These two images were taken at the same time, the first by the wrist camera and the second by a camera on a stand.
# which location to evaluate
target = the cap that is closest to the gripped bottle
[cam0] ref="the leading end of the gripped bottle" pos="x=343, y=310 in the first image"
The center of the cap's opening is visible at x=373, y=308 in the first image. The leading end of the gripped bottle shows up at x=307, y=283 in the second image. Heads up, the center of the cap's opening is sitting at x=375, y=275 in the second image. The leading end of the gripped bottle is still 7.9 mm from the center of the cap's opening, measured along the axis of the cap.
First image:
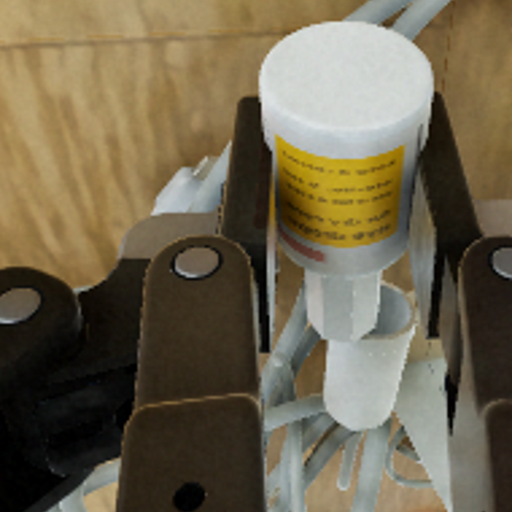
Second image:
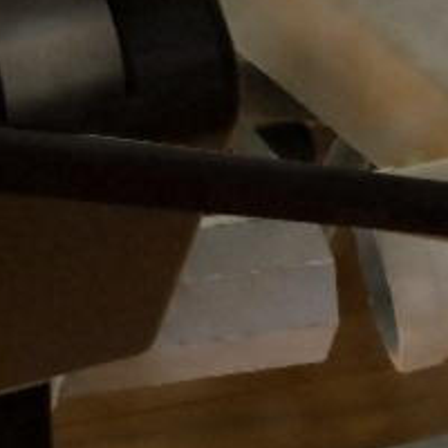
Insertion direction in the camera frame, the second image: [0.96, -0.25, 0.15]
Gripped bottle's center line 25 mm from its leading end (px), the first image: x=344, y=236
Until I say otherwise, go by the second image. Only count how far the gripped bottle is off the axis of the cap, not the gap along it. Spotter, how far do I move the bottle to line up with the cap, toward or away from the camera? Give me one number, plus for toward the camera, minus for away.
-12.4 mm
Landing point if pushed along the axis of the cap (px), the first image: x=339, y=338
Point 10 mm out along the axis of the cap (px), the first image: x=379, y=273
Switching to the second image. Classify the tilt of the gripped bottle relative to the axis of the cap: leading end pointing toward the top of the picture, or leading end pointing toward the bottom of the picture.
Down
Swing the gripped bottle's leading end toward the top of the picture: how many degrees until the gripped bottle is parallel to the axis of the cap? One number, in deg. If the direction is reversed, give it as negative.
6.2
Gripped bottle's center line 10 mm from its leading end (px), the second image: x=208, y=296
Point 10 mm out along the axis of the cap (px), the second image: x=274, y=301
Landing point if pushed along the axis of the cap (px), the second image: x=389, y=262
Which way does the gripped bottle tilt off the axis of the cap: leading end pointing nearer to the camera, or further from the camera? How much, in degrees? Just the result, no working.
15.2° further
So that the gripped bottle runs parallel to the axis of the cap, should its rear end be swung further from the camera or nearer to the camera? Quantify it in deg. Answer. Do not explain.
15.2° further
